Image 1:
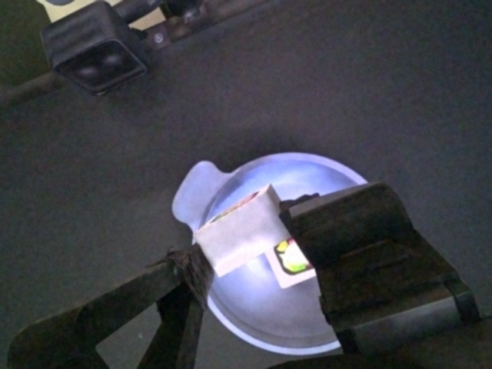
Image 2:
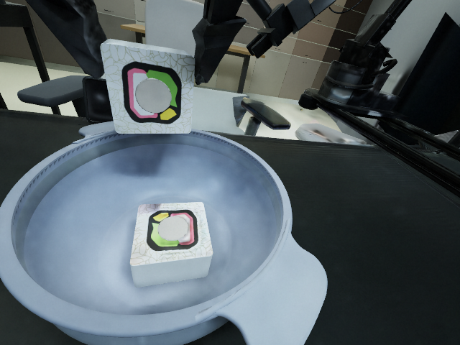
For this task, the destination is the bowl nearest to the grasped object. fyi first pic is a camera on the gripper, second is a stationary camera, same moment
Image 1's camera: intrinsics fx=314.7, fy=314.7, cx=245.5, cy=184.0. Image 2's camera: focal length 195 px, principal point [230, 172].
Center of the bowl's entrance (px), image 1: [292, 257]
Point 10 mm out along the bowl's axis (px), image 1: [293, 264]
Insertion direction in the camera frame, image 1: [0.10, -0.12, 0.99]
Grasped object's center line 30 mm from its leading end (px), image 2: [151, 66]
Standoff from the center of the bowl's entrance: 12.6 mm
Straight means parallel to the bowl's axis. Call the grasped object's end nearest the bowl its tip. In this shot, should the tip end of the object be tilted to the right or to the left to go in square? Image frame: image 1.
It should be tilted to the left.
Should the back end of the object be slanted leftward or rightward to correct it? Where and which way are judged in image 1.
It should be slanted rightward.
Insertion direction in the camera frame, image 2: [-0.19, 0.80, 0.58]
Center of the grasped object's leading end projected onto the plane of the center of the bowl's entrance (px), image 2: [155, 145]
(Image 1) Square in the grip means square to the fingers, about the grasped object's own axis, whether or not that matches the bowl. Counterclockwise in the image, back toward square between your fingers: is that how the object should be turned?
No
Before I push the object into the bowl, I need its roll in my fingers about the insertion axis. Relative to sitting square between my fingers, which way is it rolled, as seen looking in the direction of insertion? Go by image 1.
Counterclockwise
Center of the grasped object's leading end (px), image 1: [251, 217]
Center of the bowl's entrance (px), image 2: [172, 179]
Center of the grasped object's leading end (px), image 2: [154, 125]
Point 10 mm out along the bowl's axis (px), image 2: [172, 162]
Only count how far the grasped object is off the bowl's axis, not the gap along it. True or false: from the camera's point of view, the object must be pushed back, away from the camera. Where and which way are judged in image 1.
True
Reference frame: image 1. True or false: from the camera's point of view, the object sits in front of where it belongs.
True
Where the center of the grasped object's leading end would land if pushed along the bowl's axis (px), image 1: [253, 212]
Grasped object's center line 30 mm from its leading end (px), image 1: [243, 231]
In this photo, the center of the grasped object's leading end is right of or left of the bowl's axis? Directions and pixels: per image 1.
Left
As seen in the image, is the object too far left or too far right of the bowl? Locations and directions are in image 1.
Too far left
